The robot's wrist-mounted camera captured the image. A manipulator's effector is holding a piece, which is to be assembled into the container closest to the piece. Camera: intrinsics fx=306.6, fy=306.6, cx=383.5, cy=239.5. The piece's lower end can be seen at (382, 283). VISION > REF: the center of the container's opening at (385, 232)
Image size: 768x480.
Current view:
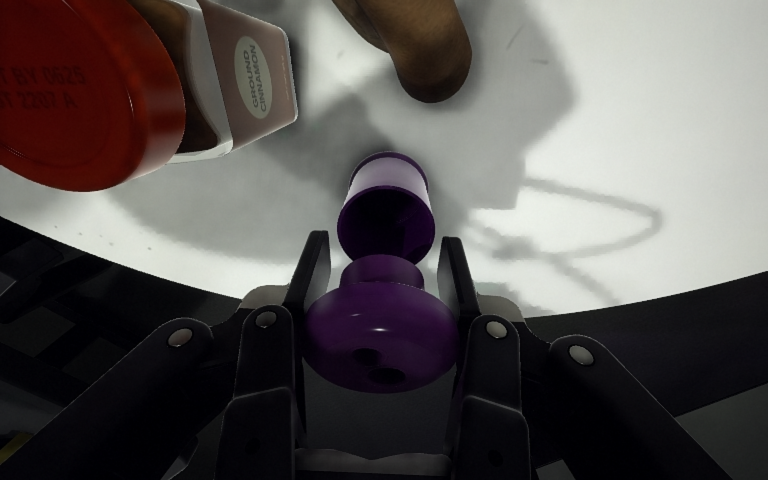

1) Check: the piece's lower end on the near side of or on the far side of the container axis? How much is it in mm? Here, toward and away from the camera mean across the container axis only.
3.5 mm to the far side
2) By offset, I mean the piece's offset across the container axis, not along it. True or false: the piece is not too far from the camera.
False
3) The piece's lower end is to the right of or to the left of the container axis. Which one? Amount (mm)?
0.1 mm left
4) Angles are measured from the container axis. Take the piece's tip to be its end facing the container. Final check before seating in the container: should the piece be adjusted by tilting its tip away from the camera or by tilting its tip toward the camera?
It should be adjusted by tilting its tip 13.8° away from the camera.
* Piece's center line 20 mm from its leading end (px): (380, 336)
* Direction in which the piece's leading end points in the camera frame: [0.03, -0.68, 0.74]
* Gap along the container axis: 32.0 mm
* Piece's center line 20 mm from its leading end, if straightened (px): (379, 325)
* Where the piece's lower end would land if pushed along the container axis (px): (385, 239)
